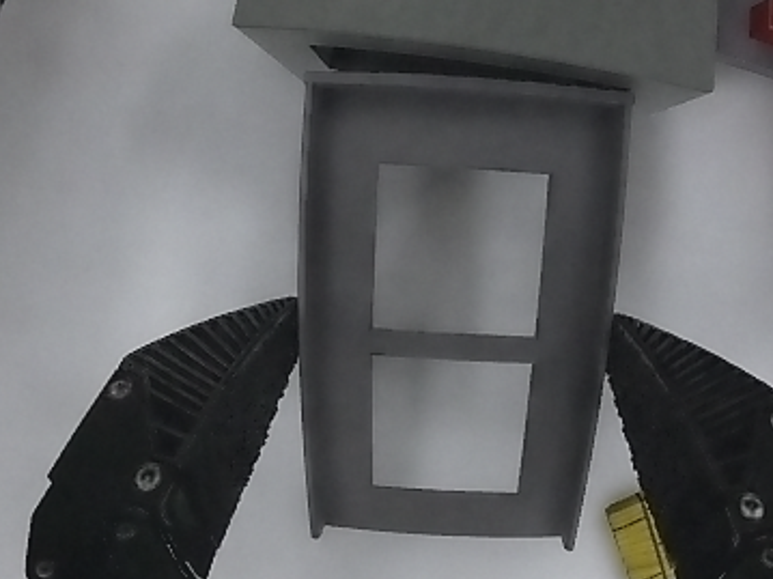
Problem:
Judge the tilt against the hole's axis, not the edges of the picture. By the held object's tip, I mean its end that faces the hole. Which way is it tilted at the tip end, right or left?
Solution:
left
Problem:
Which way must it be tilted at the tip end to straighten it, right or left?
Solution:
right
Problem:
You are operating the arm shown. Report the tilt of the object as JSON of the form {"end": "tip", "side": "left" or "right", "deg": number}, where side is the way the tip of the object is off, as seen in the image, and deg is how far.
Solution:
{"end": "tip", "side": "left", "deg": 4}
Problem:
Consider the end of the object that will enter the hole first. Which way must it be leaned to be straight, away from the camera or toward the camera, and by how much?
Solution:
Away from the camera, 4°
